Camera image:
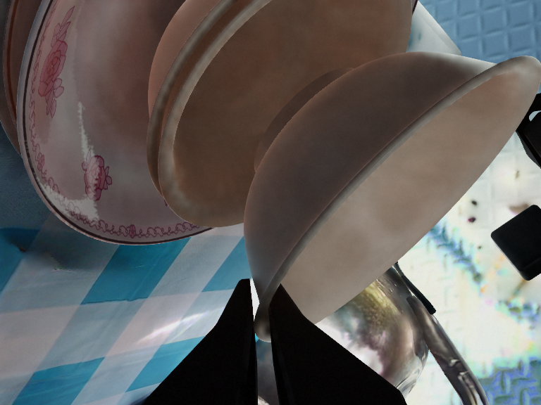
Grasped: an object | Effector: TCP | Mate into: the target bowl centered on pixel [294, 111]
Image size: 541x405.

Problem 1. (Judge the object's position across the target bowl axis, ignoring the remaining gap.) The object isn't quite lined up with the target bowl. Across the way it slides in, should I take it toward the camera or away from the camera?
away
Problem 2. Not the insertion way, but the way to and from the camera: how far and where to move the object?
10.7 mm farther from the camera
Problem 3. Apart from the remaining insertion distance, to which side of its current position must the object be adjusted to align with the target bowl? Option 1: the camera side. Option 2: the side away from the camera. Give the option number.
2
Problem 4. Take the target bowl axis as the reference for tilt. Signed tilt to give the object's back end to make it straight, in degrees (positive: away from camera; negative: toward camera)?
-4°
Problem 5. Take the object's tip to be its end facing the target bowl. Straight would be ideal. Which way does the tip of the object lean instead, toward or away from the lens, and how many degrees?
Toward the lens, 4°
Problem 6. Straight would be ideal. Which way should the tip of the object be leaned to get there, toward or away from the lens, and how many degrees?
Away from the lens, 4°
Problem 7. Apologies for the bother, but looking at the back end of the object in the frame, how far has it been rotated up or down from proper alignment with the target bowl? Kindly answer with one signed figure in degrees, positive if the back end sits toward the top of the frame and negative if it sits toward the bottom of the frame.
-2°
